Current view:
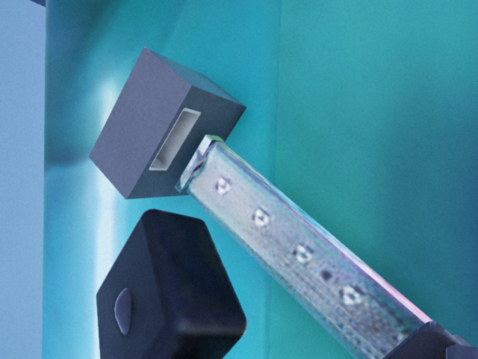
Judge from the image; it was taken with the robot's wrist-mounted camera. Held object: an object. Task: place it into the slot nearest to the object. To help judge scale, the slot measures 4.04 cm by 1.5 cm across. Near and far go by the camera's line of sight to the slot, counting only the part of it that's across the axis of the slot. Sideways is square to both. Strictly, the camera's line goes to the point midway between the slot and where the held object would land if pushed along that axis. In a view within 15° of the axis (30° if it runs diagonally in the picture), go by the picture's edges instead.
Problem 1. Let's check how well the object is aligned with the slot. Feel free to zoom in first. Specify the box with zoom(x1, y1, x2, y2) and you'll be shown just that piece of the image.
zoom(50, 60, 320, 330)
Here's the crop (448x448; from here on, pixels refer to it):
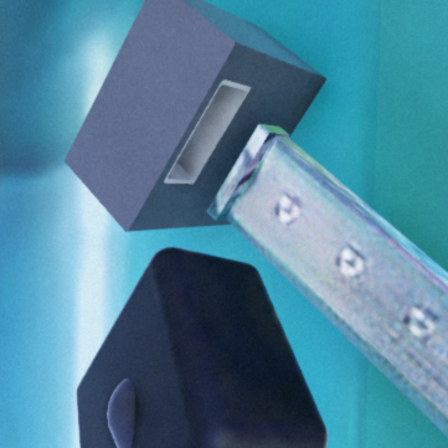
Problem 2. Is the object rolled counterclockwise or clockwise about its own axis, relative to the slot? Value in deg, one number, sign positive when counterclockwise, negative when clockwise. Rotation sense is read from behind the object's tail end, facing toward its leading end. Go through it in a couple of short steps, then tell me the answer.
Across its leading end, its midline runs from (217, 210) to (269, 125)
Matched to the slot, that would run from (216, 210) to (269, 125)
So it's rolled about 1° counterclockwise
Answer: +1
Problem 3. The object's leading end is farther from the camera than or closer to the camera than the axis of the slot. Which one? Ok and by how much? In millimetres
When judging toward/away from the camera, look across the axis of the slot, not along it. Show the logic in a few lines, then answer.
Leading end at (242, 169), slot at (207, 135)
Gap along the axis ≈ 13.6 mm
Pushed straight in, it lands at (219, 147)
Its miss has a component of 17.7 px farther from the camera
Scale that way ≈ 1.53 px/mm
Offset = 17.7 / 1.53 = 11.6 mm
Answer: 11.6 mm farther
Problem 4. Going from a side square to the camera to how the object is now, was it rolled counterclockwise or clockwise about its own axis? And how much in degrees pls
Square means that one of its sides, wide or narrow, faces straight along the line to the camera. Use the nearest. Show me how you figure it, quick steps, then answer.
Across its leading end, its midline runs from (217, 210) to (269, 125)
Square to the camera, that would run from (205, 208) to (278, 130)
So it's rolled about 23° counterclockwise
Answer: 23° counterclockwise
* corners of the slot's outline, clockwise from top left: (221, 84), (247, 91), (194, 180), (166, 178)
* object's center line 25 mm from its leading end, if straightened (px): (287, 211)
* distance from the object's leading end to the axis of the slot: 11.6 mm
